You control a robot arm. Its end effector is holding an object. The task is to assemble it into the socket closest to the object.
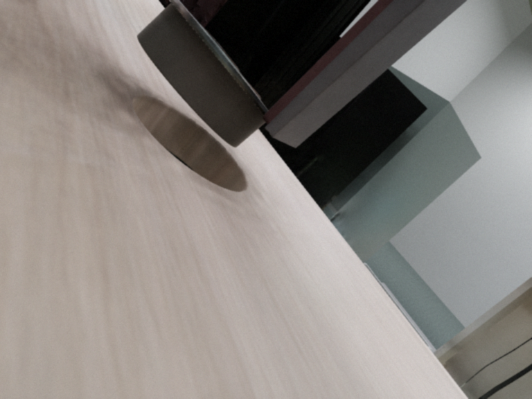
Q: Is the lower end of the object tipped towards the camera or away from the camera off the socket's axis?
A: towards
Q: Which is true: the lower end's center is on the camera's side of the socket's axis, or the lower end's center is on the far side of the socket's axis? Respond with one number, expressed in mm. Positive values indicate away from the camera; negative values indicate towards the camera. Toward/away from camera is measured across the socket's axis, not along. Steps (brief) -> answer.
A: Lower end at (190, 94), socket at (195, 142)
Gap along the axis ≈ 11.6 mm
Pushed straight in, it lands at (167, 123)
Its miss has a component of 1.9 px towards the camera
Scale that way ≈ 0.88 px/mm
Offset = 1.9 / 0.88 = 2.2 mm
=> -2.2
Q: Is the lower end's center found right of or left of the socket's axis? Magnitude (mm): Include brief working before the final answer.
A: Lower end at (190, 94), socket at (195, 142)
Gap along the axis ≈ 11.6 mm
Pushed straight in, it lands at (167, 123)
Its miss has a component of 33.3 px left
Scale that way ≈ 3.25 px/mm
Offset = 33.3 / 3.25 = 10.2 mm
=> 10.2 mm left
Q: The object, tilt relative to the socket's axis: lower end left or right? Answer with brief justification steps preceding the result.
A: Lower end at (190, 94)
10 mm back along its center line: (214, 72)
If it were straight, that would be at (210, 68)
The difference has a component of 5.6 px right
At about 3.52 px/mm, that's 5.6 / 3.52 = 1.6 mm
Its back end leans asin(1.6 / 10) = 9° that way, so its lower end points left
=> left
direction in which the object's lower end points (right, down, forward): [-0.77, 0.63, 0.13]
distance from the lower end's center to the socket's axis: 10.5 mm
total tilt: 11°
